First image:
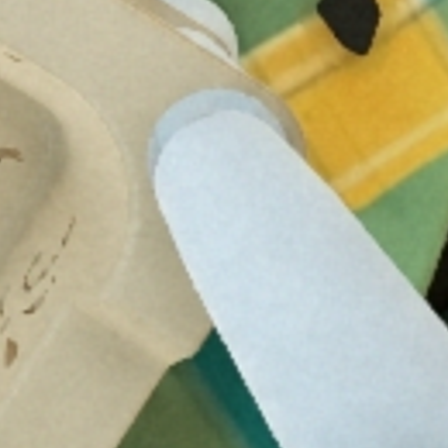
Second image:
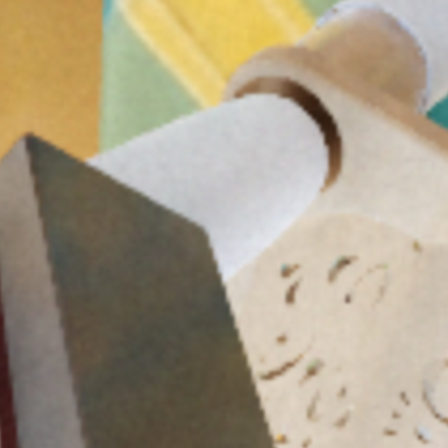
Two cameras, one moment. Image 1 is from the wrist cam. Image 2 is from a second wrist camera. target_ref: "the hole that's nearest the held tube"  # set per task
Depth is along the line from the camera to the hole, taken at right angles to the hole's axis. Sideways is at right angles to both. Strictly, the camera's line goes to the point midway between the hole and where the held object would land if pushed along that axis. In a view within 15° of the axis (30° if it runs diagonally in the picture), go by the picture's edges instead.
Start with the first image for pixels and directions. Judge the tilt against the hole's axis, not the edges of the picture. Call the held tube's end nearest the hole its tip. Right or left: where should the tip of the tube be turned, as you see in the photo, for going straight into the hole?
right
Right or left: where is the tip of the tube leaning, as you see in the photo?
left
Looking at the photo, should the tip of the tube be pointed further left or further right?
It should be pointed further right.
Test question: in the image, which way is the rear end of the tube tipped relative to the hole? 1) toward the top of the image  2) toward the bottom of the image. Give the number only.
2
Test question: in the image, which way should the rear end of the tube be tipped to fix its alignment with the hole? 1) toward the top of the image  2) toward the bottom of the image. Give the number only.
1
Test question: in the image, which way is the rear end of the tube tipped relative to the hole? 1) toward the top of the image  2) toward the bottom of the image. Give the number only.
2
